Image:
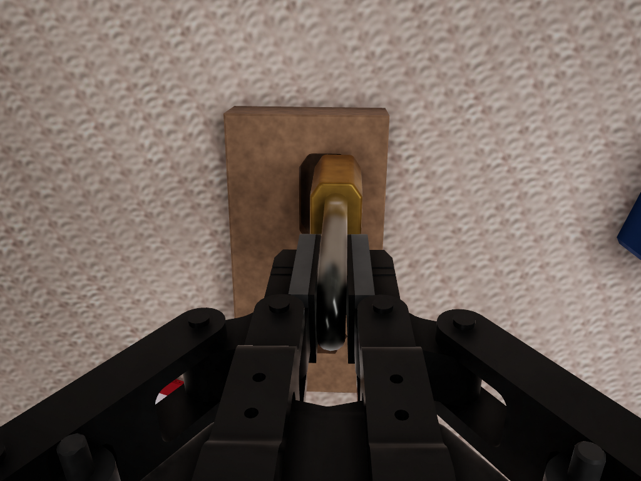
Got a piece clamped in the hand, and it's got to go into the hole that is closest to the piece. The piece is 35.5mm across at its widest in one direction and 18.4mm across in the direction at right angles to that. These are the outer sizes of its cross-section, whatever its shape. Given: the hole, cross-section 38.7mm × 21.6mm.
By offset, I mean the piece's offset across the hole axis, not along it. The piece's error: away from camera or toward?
Toward the camera.
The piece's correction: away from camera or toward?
Away from the camera.
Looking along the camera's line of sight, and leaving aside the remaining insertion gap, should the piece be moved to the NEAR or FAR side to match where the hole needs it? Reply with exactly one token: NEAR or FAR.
FAR
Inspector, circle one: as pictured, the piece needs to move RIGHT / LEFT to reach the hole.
Left
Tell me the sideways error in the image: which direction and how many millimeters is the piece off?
Right, 5 mm
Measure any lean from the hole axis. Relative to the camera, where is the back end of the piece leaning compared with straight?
Away from the camera
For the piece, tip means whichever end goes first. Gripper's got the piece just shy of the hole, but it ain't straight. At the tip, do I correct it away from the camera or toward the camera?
Away
